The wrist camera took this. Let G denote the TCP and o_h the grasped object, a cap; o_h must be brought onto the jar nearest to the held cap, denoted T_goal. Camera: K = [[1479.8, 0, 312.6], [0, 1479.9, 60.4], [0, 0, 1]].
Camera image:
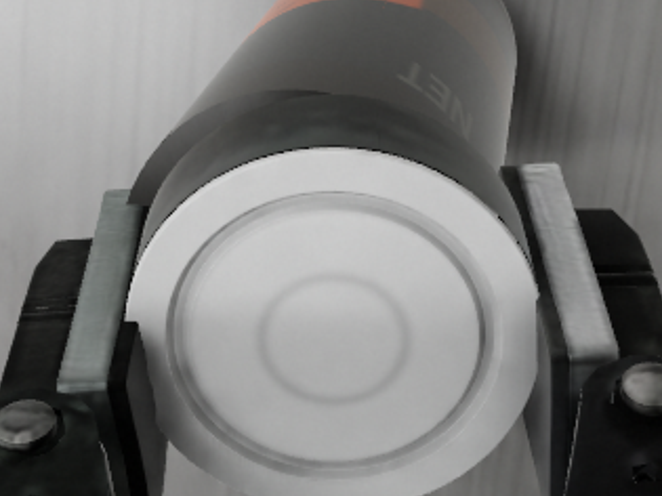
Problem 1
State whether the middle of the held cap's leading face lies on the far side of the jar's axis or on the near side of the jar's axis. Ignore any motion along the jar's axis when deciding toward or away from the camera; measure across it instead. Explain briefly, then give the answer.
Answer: Leading end at (333, 273), jar at (300, 270)
Gap along the axis ≈ 3.8 mm
Pushed straight on, it lands at (338, 258)
Its miss has a component of 24.3 px to the near side
Scale that way ≈ 8.5 px/mm
Offset = 24.3 / 8.5 = 2.9 mm
=> near side

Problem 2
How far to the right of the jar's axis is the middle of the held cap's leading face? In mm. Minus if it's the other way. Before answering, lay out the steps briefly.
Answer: Leading end at (333, 273), jar at (300, 270)
Gap along the axis ≈ 3.8 mm
Pushed straight on, it lands at (338, 258)
Its miss has a component of 32.0 px right
Scale that way ≈ 9.34 px/mm
Offset = 32.0 / 9.34 = 3.4 mm
=> 3.4

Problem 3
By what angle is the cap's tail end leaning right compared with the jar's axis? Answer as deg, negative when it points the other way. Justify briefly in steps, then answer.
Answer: Leading end at (333, 273)
10 mm back along its center line: (333, 325)
If it were straight, that would be at (319, 315)
The difference has a component of 17.2 px right
At about 10.22 px/mm, that's 17.2 / 10.22 = 1.7 mm
Its tail end leans asin(1.7 / 10) = 10° that way, so its leading end points left
=> 10

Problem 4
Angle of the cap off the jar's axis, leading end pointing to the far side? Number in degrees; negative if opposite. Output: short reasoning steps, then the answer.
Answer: Leading end at (333, 273)
10 mm back along its center line: (333, 325)
If it were straight, that would be at (319, 315)
The difference has a component of 5.1 px to the far side
At about 9.18 px/mm, that's 5.1 / 9.18 = 0.6 mm
Its tail end leans asin(0.6 / 10) = 3° that way, so its leading end points to the near side
=> -3
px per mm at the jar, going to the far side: 8.4
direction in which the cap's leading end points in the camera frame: [0.01, -0.38, 0.93]
